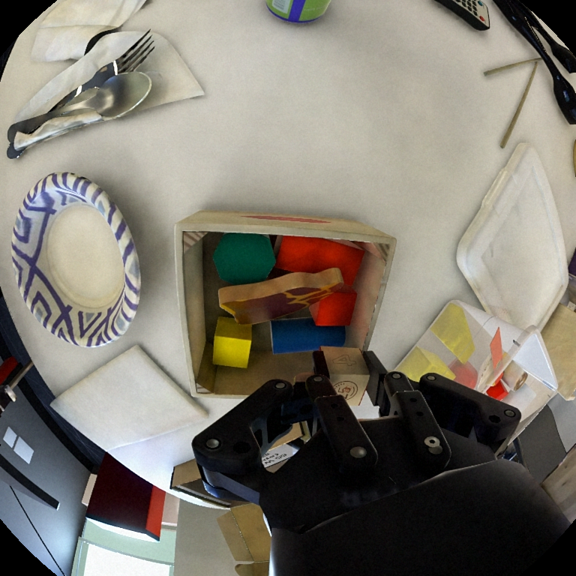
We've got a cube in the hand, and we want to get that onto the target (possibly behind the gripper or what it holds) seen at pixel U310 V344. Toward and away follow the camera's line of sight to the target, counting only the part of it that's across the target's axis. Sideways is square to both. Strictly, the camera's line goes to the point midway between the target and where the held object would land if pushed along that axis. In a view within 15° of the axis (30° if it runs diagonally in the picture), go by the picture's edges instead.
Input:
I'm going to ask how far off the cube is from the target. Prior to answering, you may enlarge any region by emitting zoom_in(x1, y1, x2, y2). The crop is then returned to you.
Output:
zoom_in(230, 290, 390, 450)
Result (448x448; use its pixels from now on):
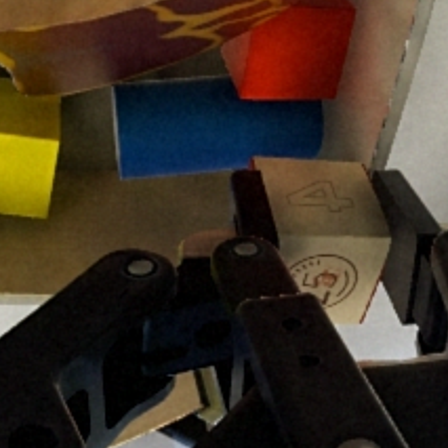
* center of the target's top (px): [224, 151]
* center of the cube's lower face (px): [296, 204]
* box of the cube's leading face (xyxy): [230, 154, 363, 247]
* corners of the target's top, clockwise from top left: [118, 144], [326, 125], [321, 155], [120, 175]
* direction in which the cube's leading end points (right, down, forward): [0.00, -0.36, 0.93]
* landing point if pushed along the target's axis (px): [266, 137]

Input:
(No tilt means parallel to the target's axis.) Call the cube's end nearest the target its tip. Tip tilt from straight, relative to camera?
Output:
4.6° away from the camera.

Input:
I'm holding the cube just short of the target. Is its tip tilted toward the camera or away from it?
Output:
Away from the camera.

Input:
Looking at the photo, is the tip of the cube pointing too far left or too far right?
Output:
It's pointing too far right.

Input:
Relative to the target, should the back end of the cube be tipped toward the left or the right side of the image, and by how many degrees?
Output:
Toward the right side, 5.9 degrees

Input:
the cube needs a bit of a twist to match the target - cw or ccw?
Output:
ccw

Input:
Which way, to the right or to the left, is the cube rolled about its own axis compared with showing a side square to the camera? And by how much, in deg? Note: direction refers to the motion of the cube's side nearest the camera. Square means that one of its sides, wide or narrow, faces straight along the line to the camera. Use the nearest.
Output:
right, 23.6°

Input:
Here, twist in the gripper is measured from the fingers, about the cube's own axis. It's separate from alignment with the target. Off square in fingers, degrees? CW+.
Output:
+6.9°
